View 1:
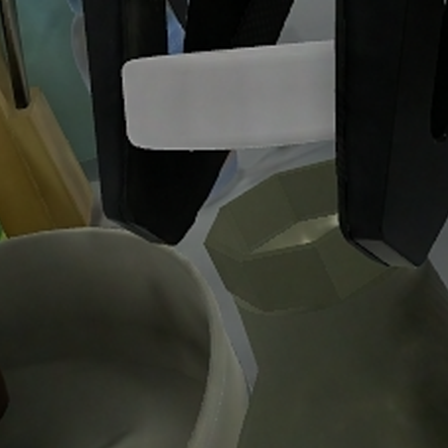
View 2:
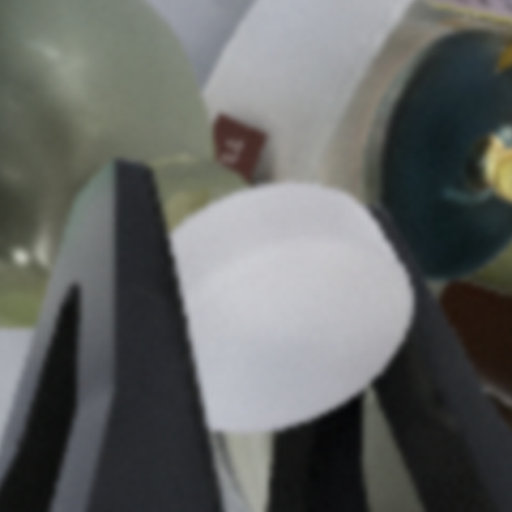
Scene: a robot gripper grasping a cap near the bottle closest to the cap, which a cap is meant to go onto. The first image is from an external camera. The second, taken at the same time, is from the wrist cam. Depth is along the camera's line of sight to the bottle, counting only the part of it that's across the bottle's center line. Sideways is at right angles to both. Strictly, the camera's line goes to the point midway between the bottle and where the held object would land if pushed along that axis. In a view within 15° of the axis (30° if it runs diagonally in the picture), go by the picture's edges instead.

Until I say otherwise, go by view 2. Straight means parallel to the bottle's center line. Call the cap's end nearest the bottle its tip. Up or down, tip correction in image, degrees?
Down 24°
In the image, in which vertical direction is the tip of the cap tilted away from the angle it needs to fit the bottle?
Up
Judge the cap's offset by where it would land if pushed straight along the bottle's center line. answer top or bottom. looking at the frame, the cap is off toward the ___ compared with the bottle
top
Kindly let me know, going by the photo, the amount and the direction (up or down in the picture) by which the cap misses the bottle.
Up, 2.4 mm
